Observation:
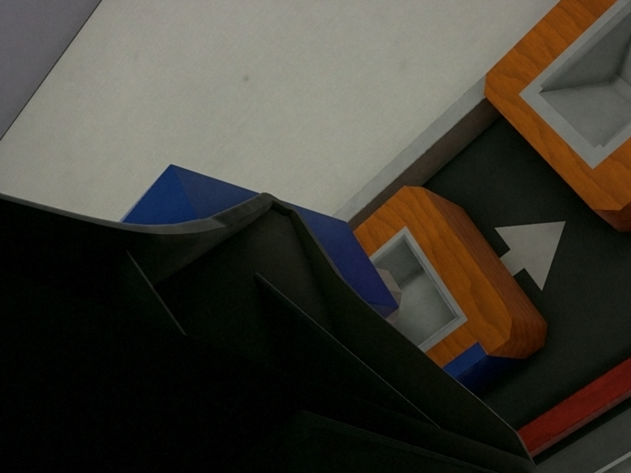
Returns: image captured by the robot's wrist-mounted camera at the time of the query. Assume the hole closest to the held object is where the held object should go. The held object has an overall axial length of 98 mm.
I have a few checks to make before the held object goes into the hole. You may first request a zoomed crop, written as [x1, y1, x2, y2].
[320, 180, 590, 450]
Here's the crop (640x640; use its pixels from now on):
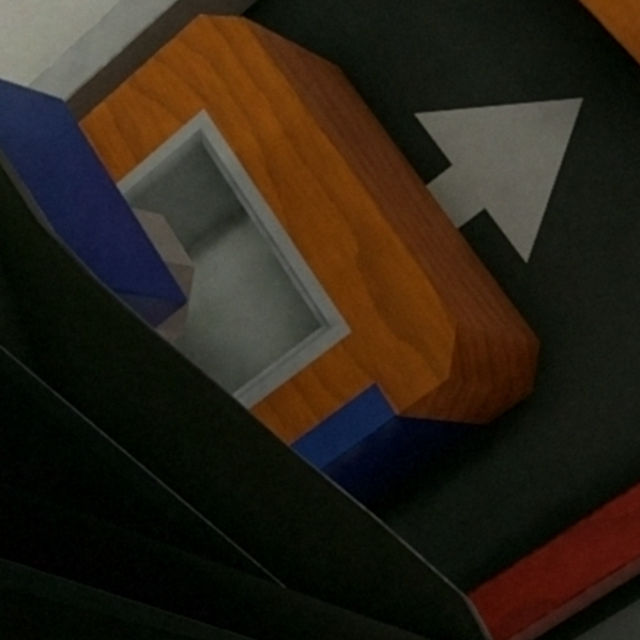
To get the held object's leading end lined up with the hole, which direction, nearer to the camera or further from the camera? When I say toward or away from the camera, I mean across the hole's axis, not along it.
further
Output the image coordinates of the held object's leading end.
(122, 287)
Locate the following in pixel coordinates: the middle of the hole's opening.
(170, 298)
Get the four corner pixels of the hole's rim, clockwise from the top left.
(34, 274), (199, 132), (326, 327), (141, 468)
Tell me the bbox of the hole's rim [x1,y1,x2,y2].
[34, 132, 326, 468]
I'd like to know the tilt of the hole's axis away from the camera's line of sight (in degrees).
31
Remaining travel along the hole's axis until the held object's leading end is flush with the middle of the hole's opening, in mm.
16.5 mm
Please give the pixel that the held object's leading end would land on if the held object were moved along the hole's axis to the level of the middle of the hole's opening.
(186, 300)
